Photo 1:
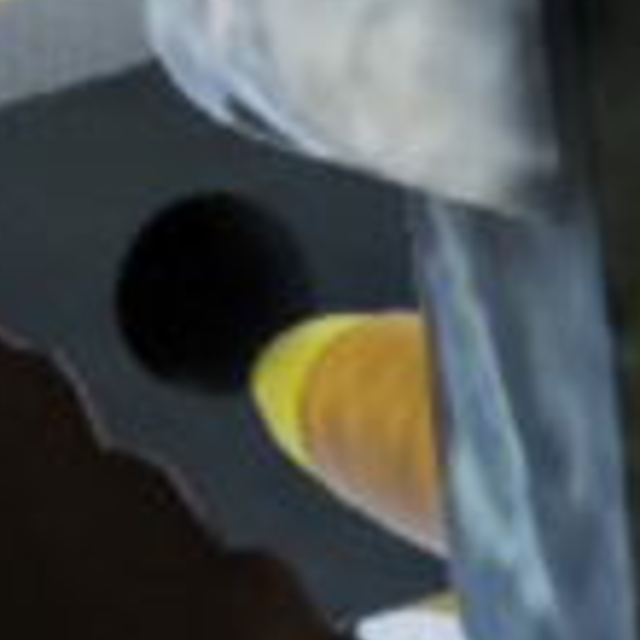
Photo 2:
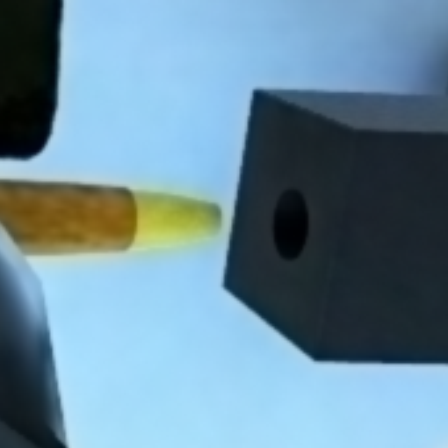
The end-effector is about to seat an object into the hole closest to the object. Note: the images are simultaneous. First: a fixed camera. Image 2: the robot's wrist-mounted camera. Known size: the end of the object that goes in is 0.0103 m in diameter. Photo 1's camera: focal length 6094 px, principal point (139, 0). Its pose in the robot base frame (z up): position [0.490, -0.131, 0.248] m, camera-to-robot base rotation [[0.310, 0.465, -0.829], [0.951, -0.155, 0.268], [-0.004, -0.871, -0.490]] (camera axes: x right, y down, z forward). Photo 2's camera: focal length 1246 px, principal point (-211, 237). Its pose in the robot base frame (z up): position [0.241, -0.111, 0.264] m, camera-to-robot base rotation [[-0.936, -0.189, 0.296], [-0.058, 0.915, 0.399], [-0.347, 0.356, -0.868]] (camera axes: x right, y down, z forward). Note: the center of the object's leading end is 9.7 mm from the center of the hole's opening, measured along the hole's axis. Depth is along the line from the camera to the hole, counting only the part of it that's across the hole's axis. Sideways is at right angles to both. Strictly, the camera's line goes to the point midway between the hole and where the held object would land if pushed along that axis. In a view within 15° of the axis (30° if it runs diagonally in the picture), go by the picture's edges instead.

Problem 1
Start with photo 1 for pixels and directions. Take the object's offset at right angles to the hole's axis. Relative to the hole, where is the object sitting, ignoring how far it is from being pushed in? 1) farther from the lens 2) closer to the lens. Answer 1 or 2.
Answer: 1
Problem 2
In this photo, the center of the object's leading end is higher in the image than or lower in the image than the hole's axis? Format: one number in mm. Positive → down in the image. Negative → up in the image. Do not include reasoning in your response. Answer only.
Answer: 2.5
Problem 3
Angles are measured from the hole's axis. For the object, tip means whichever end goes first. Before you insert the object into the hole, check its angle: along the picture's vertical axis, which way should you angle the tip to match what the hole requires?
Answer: Up
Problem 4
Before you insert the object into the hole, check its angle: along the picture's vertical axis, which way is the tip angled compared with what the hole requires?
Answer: Down
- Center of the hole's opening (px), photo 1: (215, 295)
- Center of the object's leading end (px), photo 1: (296, 379)
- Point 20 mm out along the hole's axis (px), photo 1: (331, 341)
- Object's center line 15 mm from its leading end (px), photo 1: (392, 411)
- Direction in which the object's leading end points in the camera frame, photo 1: [-0.30, -0.05, 0.95]
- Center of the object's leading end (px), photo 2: (218, 219)
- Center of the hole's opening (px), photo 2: (290, 224)
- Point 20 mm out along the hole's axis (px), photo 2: (161, 220)
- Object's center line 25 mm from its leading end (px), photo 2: (59, 219)
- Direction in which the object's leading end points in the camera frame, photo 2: [1.00, 0.00, 0.09]
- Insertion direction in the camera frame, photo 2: [1.00, 0.03, 0.08]
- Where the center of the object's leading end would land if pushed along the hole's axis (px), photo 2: (278, 221)
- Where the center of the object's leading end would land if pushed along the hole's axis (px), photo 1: (241, 356)
